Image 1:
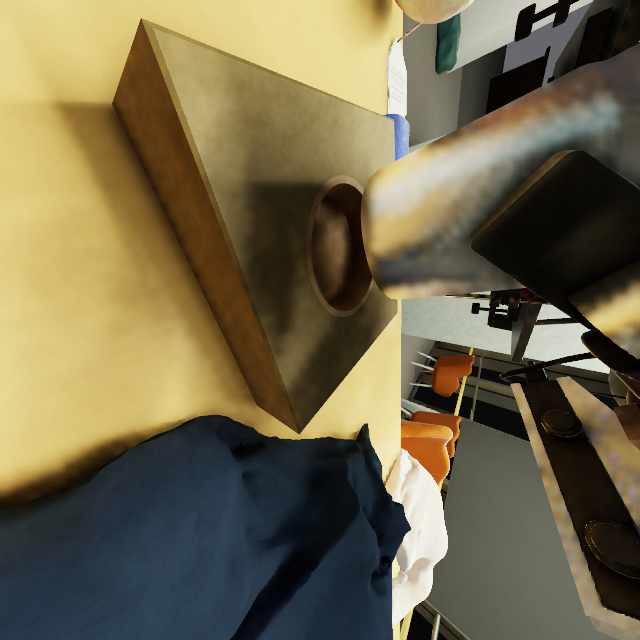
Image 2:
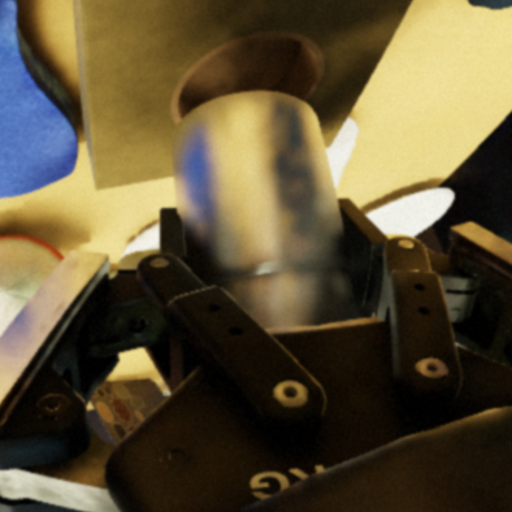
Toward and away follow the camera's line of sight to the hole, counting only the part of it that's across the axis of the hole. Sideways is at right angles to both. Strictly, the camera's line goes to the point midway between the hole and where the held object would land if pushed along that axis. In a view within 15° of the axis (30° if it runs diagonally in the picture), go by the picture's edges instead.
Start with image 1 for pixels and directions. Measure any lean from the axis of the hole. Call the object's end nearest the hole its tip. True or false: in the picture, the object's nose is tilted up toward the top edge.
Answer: False
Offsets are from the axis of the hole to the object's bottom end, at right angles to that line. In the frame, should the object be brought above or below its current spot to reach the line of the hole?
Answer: Below
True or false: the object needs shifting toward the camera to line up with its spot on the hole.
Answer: True
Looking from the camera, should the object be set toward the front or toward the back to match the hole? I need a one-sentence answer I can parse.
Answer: It should be set toward the front.
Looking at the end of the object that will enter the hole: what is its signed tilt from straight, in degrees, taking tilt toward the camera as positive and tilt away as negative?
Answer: 6°
